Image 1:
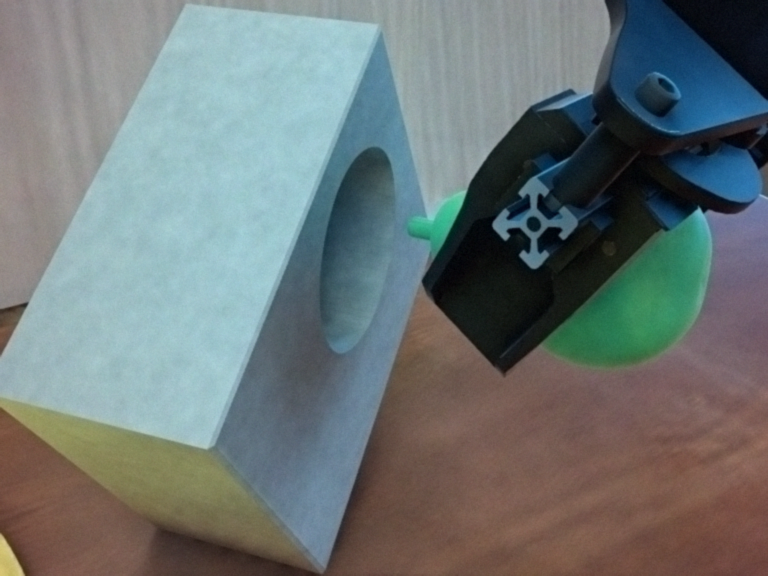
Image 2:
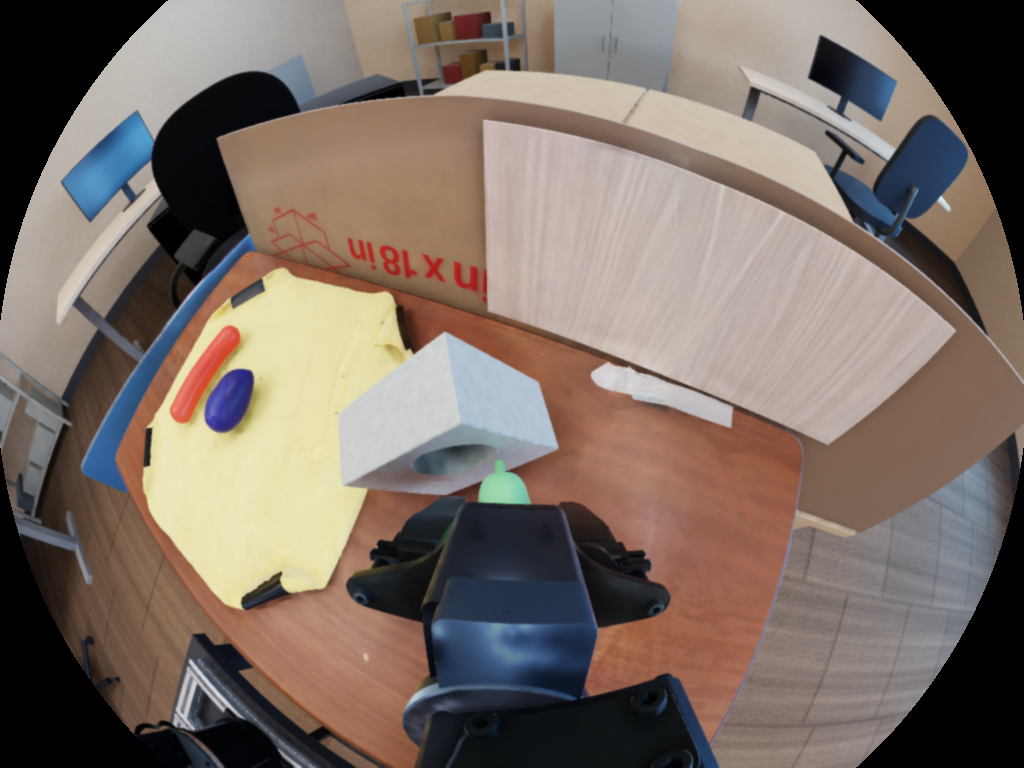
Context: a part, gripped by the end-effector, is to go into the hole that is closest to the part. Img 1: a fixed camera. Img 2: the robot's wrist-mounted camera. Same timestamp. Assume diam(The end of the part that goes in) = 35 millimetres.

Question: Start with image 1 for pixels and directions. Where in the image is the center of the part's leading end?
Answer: (409, 226)

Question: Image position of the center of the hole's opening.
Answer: (360, 250)

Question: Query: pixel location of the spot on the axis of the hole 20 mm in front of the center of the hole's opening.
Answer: (459, 267)

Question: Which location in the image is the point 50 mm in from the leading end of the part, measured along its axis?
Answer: (647, 272)

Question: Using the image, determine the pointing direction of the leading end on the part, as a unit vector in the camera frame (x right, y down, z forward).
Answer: [-0.89, -0.20, 0.41]

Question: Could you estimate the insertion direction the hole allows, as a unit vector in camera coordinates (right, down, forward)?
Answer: [-0.94, -0.18, 0.29]

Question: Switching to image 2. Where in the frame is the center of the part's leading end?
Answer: (499, 460)

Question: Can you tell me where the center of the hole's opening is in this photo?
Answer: (455, 461)

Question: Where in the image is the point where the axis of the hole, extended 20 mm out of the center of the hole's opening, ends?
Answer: (463, 503)

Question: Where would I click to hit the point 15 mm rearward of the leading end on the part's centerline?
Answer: (502, 492)

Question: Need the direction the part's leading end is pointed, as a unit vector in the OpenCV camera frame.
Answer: [-0.11, -0.86, 0.50]

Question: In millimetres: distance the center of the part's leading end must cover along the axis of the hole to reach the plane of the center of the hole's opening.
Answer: 4 mm

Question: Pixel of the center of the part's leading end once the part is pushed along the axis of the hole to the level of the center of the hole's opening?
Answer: (497, 453)

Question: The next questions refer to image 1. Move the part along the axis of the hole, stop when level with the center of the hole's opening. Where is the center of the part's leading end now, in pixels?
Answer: (393, 223)

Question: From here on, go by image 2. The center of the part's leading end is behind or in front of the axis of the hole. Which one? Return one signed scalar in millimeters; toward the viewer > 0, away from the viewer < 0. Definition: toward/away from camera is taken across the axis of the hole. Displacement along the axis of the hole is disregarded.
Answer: -1

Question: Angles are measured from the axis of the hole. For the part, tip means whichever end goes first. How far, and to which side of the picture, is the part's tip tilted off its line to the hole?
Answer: 7.0° to the right

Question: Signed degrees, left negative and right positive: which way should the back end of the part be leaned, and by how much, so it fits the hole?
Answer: +7.0°

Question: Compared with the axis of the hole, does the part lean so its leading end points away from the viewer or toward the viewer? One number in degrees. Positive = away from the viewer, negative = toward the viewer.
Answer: 1.5

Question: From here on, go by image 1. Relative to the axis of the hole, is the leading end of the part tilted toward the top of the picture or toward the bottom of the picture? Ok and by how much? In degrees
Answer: up, 1.4 degrees

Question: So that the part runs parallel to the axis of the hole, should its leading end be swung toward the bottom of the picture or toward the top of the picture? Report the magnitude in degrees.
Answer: down, 1.4 degrees
